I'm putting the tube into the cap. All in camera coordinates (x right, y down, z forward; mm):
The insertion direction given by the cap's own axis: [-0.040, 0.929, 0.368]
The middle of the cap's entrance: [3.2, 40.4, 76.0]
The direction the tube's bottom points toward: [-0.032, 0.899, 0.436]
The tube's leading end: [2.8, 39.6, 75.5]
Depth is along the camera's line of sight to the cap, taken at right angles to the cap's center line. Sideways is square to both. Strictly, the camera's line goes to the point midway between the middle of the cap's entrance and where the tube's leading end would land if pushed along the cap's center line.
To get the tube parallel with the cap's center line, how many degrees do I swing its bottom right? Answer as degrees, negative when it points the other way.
0

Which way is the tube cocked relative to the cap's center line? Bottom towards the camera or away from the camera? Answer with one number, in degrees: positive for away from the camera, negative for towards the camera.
+4

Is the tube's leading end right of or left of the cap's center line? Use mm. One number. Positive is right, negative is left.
-0.4
